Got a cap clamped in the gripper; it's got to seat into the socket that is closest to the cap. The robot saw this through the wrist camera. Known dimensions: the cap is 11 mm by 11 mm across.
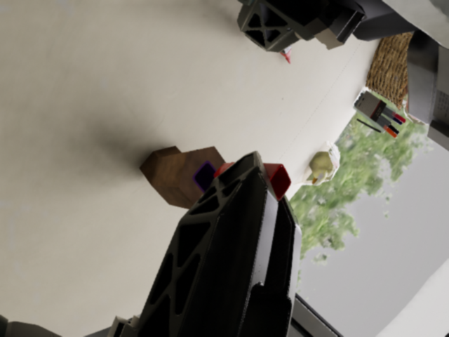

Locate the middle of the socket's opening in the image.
(207, 178)
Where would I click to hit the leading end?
(223, 175)
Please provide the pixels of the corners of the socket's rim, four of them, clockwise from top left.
(207, 161), (220, 178), (207, 194), (193, 177)
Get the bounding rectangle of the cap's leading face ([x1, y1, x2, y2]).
[211, 161, 234, 190]
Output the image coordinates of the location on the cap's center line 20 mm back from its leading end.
(252, 179)
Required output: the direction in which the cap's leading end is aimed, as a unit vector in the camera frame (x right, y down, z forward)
[-0.60, -0.04, 0.80]
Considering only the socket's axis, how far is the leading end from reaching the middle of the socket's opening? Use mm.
11.3 mm
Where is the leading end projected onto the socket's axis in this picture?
(221, 177)
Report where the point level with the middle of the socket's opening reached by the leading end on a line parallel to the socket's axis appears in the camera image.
(209, 176)
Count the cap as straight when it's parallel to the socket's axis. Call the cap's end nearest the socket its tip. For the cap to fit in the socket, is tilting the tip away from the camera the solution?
No
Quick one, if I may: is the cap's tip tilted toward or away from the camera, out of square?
Away
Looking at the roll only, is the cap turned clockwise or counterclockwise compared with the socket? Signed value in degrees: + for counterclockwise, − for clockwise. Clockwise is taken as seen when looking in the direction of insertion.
-1
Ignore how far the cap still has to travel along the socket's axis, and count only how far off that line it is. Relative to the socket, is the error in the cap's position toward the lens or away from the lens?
Away from the lens
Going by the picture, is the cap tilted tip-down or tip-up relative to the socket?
tip-up
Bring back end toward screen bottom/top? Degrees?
Toward screen top, 5°
